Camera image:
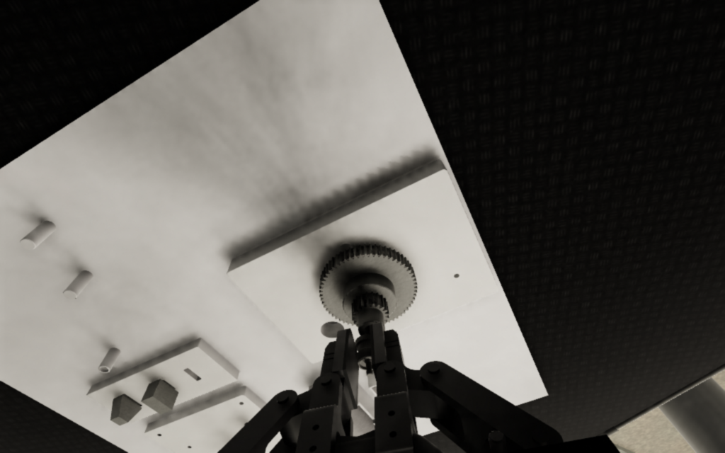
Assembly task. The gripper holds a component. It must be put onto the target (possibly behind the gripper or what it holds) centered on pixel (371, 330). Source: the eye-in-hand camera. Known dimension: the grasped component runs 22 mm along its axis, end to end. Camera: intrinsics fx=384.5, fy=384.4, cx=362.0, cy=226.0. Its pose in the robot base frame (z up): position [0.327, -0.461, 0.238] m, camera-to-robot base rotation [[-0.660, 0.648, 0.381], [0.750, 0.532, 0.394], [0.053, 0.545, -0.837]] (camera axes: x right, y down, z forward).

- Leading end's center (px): [366, 341]
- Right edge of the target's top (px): [385, 329]
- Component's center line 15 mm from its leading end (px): [368, 364]
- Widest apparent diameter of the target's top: 27 px
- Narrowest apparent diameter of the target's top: 18 px
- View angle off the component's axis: 52 degrees
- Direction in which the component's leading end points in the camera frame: [-0.06, -0.57, 0.82]
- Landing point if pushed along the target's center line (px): [366, 338]
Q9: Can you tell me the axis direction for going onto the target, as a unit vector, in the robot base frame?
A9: [0.00, 0.00, -1.00]
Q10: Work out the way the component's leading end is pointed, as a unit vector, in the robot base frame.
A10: [-0.02, -0.03, -1.00]
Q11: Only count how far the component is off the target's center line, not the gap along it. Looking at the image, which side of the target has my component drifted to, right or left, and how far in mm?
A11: Left, 3.4 mm
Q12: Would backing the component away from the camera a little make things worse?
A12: Yes
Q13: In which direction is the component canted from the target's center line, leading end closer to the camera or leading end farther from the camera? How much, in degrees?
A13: 2 degrees closer
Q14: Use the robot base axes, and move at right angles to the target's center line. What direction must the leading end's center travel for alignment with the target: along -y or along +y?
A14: -y
